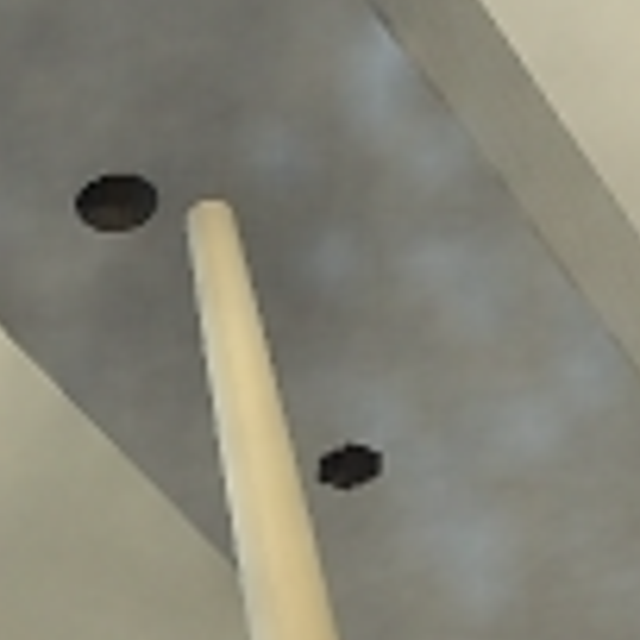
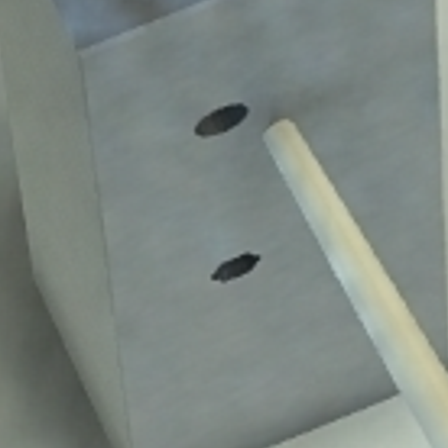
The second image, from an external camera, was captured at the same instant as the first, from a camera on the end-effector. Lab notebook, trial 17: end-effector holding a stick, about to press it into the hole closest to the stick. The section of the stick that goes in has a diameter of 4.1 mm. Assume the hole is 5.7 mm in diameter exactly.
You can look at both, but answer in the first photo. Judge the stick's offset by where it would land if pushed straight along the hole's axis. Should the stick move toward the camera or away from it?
toward
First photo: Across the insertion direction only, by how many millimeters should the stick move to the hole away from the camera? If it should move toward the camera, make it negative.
-1 mm
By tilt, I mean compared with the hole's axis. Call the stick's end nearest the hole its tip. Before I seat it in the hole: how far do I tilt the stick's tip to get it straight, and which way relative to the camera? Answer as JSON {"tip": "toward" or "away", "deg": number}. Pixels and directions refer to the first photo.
{"tip": "toward", "deg": 6}
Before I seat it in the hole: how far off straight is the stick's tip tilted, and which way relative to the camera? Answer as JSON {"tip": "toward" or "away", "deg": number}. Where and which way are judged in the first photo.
{"tip": "away", "deg": 6}
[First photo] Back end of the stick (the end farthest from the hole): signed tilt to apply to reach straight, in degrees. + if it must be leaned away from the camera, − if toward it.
6°
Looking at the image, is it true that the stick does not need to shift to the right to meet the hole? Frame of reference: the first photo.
Yes
